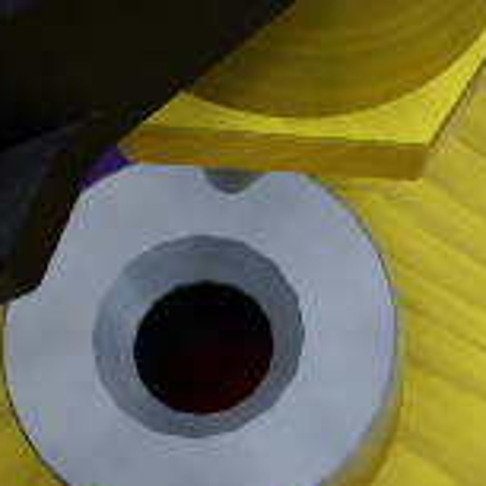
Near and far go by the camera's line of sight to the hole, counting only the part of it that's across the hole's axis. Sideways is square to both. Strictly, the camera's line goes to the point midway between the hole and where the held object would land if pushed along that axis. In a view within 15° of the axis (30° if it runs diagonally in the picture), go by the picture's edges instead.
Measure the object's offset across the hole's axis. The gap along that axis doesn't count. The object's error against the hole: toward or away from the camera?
Away
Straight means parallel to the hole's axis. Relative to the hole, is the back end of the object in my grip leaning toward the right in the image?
Yes
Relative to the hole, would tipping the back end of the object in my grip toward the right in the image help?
No
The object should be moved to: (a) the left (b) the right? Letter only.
a
